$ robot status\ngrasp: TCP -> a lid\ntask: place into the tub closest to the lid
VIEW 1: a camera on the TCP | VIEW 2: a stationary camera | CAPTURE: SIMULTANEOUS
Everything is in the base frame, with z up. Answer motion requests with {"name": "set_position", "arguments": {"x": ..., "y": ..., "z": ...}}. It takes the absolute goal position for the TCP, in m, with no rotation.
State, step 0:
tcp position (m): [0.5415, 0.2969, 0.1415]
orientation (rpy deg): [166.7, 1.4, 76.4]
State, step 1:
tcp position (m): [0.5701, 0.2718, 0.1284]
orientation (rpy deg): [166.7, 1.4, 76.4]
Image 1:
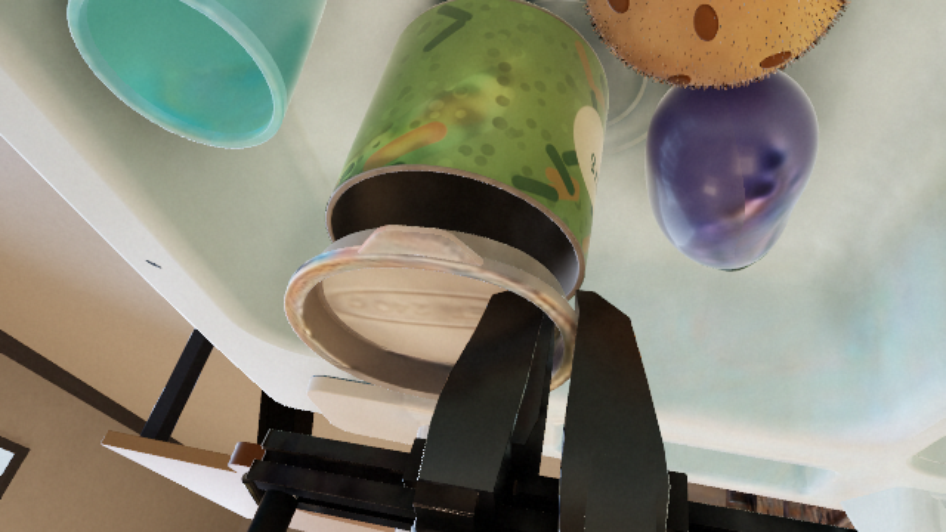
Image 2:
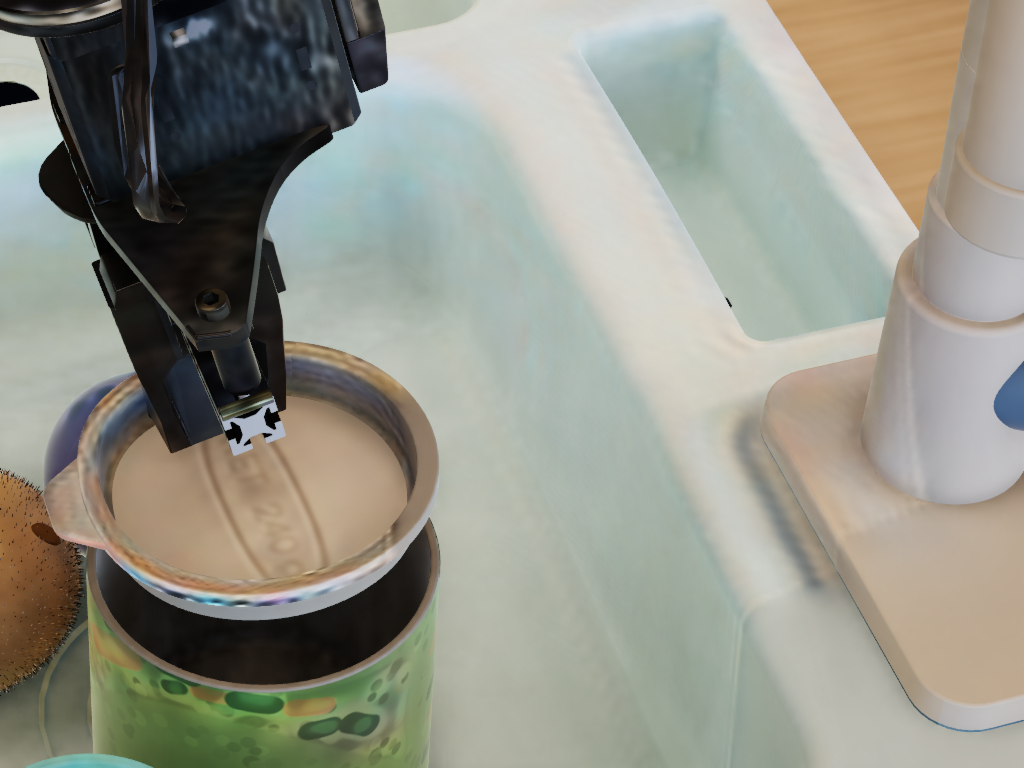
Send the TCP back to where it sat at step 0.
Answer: {"name": "set_position", "arguments": {"x": 0.5415, "y": 0.2969, "z": 0.1415}}
